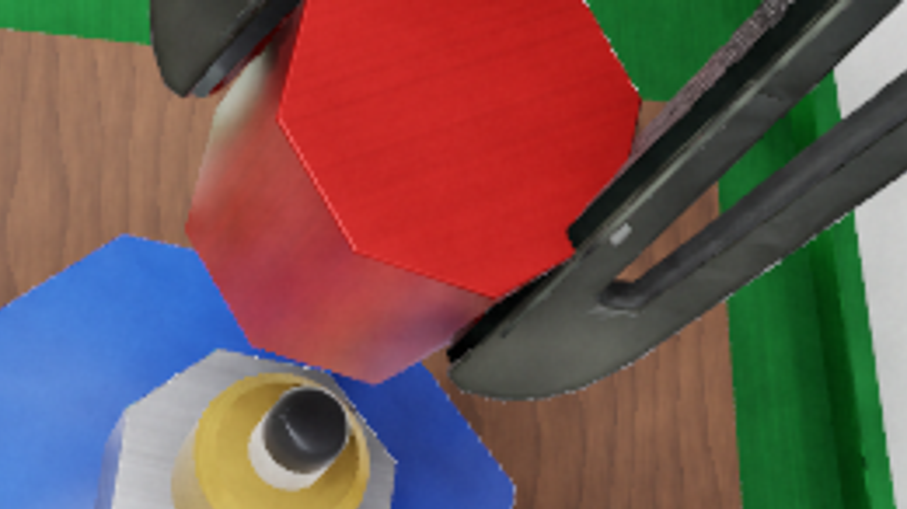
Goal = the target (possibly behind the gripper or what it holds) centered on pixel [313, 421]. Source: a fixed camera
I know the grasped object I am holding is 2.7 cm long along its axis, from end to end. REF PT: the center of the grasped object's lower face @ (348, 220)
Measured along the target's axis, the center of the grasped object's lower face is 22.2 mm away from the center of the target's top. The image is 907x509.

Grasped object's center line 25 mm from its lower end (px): (455, 117)
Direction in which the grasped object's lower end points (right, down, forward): [-0.34, 0.16, 0.93]
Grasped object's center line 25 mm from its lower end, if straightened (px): (448, 78)
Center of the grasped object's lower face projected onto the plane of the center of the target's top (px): (279, 319)
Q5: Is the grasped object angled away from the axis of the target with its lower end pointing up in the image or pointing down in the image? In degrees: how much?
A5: Up, 6.1 degrees
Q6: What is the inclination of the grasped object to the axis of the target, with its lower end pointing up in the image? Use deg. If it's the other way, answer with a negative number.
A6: 6.1
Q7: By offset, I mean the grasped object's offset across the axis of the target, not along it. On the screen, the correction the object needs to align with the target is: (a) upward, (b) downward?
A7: (b) downward
